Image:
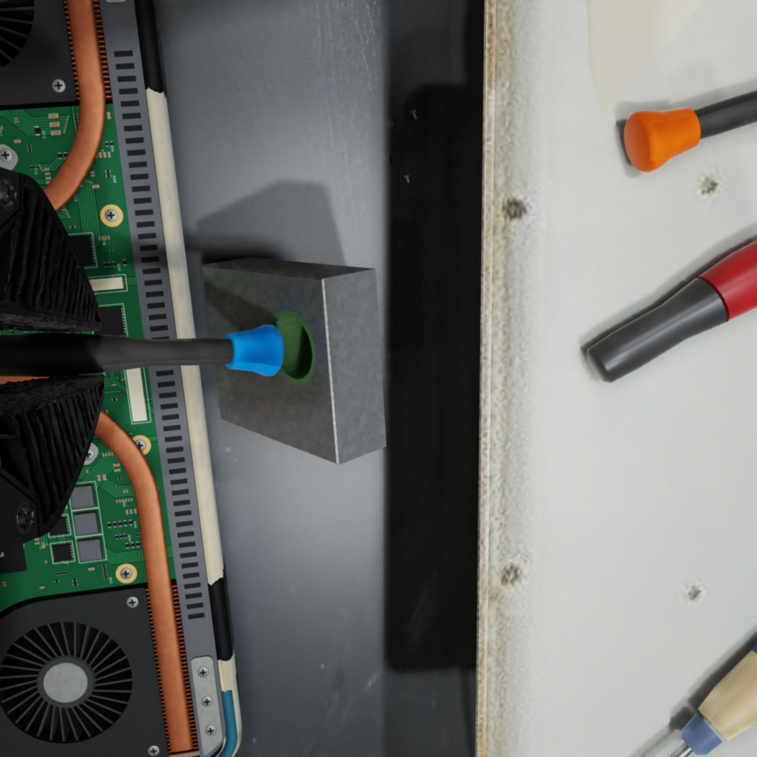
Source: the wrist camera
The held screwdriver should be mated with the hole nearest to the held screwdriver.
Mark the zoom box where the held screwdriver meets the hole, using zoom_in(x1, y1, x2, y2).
zoom_in(130, 280, 400, 550)
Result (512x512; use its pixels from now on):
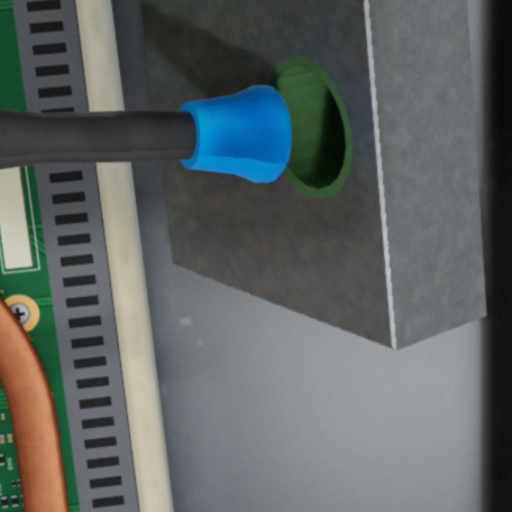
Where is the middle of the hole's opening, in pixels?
x=307, y=128
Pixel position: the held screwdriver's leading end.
x=274, y=133
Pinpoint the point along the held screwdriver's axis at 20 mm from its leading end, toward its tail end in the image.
x=143, y=136
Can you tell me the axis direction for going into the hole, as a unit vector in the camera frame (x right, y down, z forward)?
[0.74, -0.23, 0.64]
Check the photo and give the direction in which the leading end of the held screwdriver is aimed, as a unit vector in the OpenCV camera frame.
[0.85, -0.04, 0.53]
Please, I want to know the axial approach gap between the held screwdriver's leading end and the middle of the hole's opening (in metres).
0.0049
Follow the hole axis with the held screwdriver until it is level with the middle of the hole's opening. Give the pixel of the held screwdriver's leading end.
x=300, y=127
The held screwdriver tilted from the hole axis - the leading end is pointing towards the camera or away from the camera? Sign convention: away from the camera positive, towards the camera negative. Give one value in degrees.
-8
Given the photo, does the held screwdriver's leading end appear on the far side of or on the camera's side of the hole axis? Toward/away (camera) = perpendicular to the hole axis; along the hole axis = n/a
far side
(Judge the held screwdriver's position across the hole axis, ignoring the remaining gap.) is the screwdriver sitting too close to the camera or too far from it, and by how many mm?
too far from the camera, 1.6 mm
